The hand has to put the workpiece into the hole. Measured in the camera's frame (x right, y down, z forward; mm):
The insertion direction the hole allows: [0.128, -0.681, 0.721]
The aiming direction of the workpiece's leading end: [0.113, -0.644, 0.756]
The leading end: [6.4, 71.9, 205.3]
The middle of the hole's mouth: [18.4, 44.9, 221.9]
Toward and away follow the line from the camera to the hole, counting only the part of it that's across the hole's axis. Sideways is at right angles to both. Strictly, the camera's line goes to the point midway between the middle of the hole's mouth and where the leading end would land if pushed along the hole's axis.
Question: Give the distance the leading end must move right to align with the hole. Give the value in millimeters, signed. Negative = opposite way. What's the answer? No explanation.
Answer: +8
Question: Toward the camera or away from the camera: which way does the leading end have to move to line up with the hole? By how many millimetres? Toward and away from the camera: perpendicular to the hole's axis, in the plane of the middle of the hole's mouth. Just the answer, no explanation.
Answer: toward, 8 mm
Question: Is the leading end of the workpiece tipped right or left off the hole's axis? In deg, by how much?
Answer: left, 1°
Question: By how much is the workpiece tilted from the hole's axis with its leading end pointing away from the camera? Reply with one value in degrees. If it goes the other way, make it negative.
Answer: +3
